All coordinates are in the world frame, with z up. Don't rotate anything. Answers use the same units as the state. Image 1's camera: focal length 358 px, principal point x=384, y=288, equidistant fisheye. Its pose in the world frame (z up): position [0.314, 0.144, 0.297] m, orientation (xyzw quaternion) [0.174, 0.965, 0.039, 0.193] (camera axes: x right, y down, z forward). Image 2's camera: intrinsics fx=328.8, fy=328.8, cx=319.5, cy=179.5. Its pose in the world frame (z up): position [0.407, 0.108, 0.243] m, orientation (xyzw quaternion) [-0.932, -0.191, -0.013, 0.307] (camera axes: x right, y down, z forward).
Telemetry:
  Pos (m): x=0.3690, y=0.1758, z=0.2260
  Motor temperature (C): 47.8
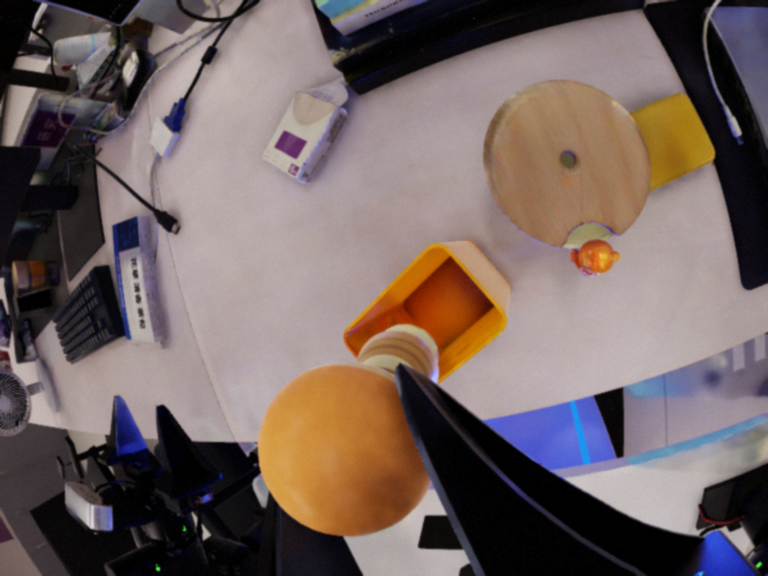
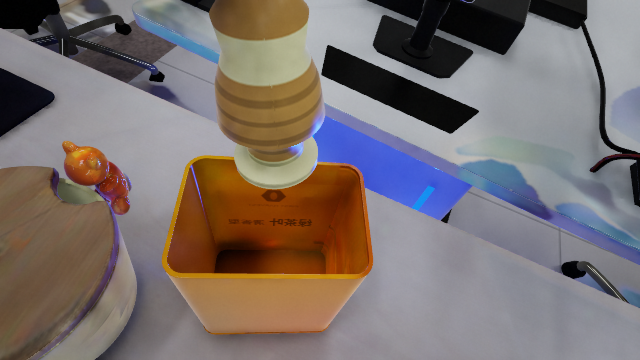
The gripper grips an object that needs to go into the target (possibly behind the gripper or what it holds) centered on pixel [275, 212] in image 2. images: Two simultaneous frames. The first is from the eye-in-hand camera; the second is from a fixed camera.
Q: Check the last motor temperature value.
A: 47.8 C
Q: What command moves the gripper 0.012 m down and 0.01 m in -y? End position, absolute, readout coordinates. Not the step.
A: x=0.3690, y=0.1658, z=0.2140
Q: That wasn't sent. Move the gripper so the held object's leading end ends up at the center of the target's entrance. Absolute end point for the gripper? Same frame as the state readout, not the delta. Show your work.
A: Now at x=0.3690, y=0.1758, z=0.2260
Move by x=0.0022, y=-0.0034, z=-0.0346
x: 0.3690 + 0.0022 = 0.3712
y: 0.1758 - 0.0034 = 0.1724
z: 0.2260 - 0.0346 = 0.1914
=> x=0.3712, y=0.1724, z=0.1914
